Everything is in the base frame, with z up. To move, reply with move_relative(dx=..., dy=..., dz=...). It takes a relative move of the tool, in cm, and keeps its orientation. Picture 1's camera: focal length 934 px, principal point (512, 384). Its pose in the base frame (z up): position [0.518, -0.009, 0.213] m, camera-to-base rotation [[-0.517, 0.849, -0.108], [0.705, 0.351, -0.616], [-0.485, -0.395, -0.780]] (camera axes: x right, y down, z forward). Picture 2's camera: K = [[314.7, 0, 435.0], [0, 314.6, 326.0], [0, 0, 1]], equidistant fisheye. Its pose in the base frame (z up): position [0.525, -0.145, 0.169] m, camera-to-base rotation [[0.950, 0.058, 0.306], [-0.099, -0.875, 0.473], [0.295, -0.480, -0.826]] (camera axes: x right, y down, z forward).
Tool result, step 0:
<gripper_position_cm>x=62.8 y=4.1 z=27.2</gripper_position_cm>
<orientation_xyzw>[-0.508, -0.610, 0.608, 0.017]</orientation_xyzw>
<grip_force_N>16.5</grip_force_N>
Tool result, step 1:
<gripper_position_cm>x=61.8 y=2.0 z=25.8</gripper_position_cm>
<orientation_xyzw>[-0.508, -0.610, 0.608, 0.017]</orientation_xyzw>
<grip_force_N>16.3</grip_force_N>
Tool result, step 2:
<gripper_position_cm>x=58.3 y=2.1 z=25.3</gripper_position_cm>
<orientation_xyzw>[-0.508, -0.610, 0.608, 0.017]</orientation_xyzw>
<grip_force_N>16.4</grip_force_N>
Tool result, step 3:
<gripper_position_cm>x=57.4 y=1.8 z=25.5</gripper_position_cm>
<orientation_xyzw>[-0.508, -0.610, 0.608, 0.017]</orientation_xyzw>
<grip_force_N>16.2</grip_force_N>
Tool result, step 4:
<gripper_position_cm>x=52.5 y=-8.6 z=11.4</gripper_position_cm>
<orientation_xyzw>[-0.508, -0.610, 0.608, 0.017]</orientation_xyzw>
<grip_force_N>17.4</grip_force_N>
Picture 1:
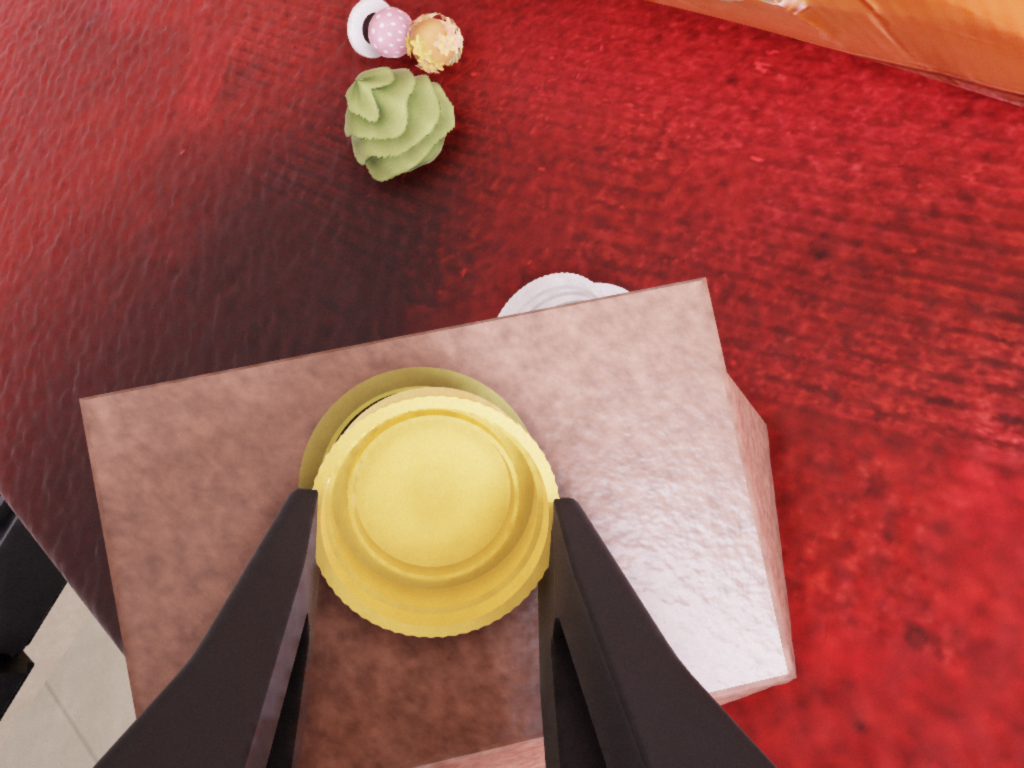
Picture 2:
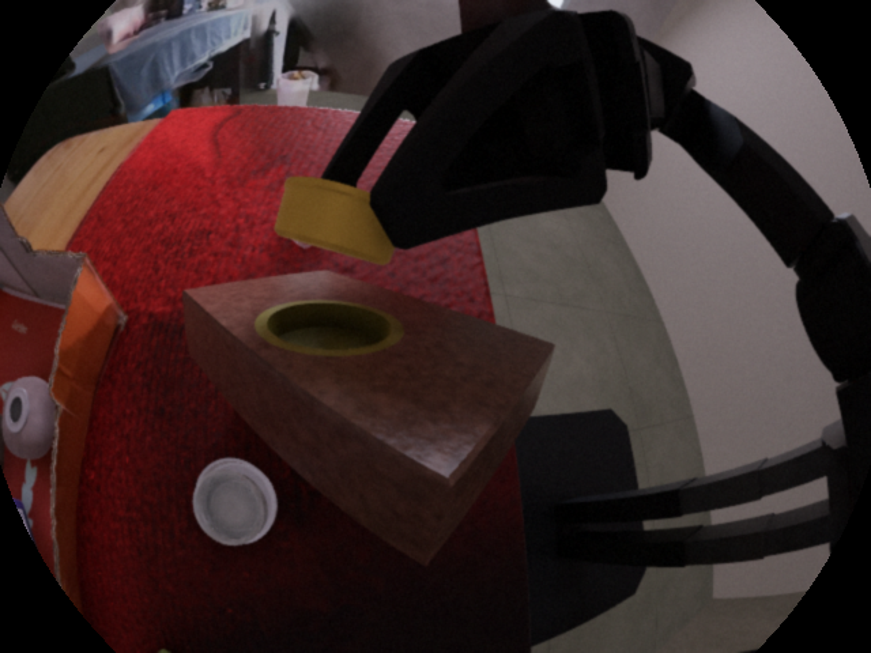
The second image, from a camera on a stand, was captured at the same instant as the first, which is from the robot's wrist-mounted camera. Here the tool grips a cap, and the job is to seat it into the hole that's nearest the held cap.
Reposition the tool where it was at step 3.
move_relative(dx=4.9, dy=10.4, dz=14.1)
